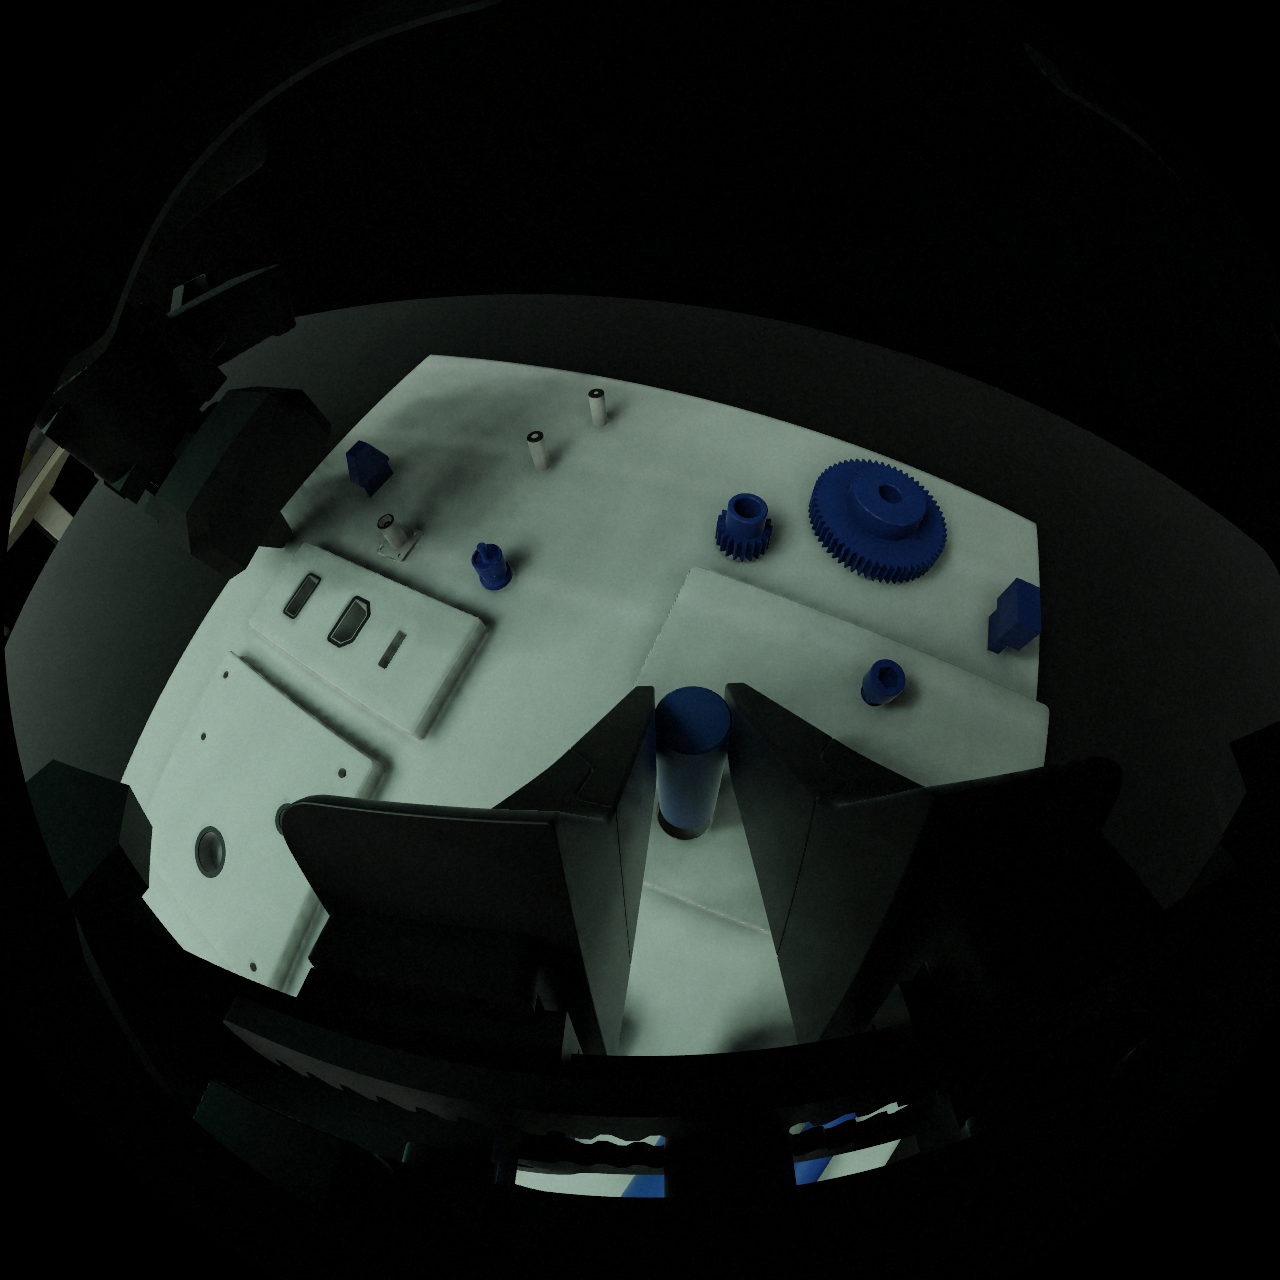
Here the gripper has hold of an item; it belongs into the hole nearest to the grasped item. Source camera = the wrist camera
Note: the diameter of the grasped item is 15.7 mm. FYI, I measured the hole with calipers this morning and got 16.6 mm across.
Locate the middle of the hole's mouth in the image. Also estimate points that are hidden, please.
(685, 811)

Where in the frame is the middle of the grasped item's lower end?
(687, 803)

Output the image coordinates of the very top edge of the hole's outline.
(685, 783)

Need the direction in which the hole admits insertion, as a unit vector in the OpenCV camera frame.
[0.05, 0.44, 0.90]

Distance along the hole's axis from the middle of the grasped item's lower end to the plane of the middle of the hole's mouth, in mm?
Unclear from nearly end-on: about 0 to 13 mm. A side view would help.

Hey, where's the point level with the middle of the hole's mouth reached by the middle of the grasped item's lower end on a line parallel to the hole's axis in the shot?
(686, 806)

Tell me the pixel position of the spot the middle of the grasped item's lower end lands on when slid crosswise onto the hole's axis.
(686, 808)

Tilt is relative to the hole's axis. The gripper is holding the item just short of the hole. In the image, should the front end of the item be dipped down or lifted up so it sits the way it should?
up

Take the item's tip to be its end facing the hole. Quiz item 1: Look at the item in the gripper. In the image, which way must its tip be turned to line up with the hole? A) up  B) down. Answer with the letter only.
A

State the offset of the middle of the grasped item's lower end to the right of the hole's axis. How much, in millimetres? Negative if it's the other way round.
0.3

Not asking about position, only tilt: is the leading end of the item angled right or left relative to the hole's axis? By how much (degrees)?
0°

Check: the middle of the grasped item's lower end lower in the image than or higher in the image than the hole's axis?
higher

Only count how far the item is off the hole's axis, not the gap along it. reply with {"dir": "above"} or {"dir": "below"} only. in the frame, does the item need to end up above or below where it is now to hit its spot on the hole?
{"dir": "below"}
